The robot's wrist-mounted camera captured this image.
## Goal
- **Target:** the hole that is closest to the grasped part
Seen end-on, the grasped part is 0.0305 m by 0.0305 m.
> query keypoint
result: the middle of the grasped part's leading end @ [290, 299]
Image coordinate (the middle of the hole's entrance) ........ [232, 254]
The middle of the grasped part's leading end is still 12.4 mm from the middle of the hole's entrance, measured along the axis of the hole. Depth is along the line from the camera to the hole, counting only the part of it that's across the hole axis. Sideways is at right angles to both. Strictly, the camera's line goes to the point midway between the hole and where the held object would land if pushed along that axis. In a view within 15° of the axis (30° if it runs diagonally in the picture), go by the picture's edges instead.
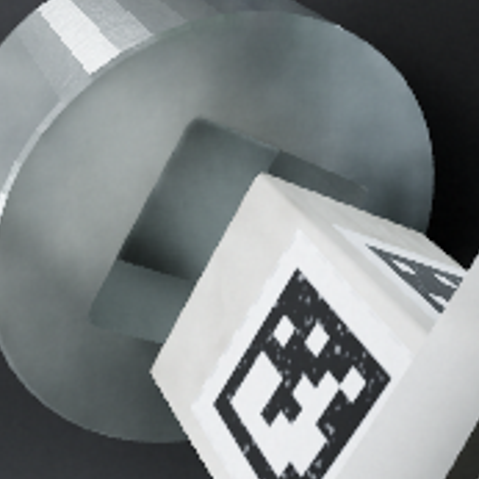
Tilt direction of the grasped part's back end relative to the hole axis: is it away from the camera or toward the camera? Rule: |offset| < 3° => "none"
none
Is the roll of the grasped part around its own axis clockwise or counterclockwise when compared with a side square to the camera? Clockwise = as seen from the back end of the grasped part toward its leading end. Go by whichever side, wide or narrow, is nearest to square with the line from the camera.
counterclockwise
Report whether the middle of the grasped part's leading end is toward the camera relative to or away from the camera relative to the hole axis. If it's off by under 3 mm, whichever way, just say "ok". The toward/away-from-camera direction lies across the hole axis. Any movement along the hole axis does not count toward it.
ok
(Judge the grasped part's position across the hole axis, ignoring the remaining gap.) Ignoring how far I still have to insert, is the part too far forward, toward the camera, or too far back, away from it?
It's too far back.
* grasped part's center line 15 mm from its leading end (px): [348, 365]
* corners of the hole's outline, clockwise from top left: [194, 112], [371, 189], [264, 367], [81, 323]
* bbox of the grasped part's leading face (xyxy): [146, 168, 422, 402]
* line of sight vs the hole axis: 40.0°
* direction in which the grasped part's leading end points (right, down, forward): [-0.49, -0.42, 0.76]
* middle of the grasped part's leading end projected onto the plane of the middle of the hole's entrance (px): [250, 253]
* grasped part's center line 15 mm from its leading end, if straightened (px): [348, 365]
